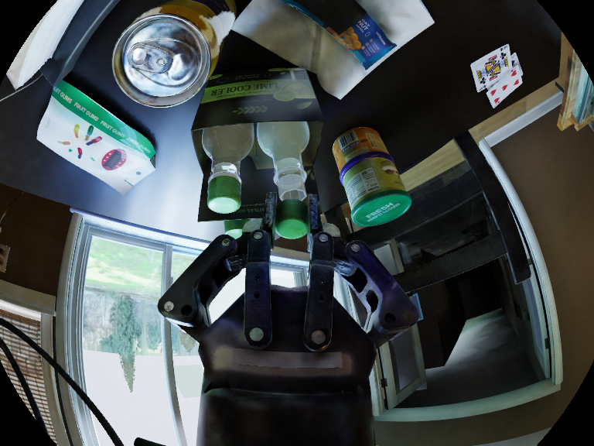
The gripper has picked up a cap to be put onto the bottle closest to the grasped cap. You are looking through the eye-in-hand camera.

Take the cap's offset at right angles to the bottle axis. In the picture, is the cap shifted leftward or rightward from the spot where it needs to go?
It's shifted leftward.
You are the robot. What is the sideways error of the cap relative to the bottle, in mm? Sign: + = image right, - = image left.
-2.5 mm
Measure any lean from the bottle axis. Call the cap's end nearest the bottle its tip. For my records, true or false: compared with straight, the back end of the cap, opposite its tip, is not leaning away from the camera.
True
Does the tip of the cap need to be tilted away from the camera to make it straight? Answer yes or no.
no
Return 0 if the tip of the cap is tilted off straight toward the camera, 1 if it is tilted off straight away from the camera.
1
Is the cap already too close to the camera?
No
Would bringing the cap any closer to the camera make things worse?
No
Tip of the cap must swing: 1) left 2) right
1
